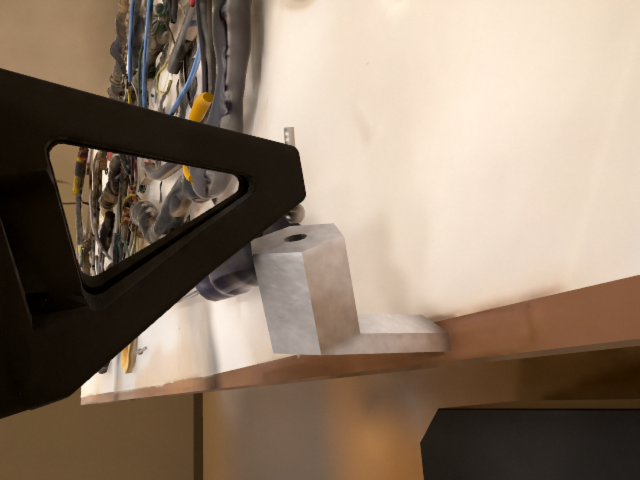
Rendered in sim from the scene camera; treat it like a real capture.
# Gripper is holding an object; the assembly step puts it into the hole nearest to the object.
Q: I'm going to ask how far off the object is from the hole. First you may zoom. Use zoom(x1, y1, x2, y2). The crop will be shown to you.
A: zoom(220, 120, 370, 270)
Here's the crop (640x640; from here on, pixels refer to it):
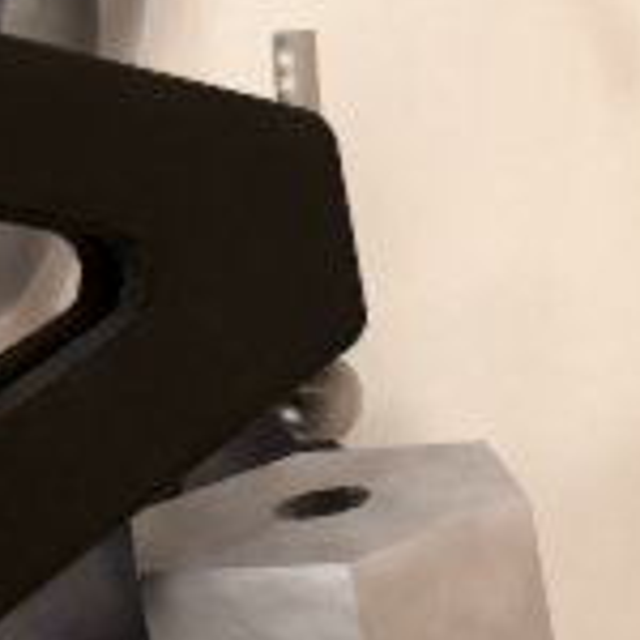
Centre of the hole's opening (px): (321, 503)
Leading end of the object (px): (321, 438)
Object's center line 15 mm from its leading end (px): (307, 205)
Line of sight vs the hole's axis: 74.3°
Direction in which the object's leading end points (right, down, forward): [0.05, 0.99, 0.13]
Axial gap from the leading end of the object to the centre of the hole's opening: 4 mm
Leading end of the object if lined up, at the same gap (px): (309, 440)
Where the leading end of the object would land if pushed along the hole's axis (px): (333, 500)
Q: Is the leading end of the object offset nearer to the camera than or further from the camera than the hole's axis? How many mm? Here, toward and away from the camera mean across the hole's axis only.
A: 0 mm
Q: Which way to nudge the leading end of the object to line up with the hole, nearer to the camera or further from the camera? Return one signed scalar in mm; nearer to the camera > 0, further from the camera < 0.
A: 0
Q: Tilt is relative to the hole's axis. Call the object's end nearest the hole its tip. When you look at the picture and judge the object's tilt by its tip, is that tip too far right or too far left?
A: The tip is too far left.
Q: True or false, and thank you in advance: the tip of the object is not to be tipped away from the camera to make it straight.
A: False
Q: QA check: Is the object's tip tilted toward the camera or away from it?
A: The tip is tilted 8.5° toward the camera.
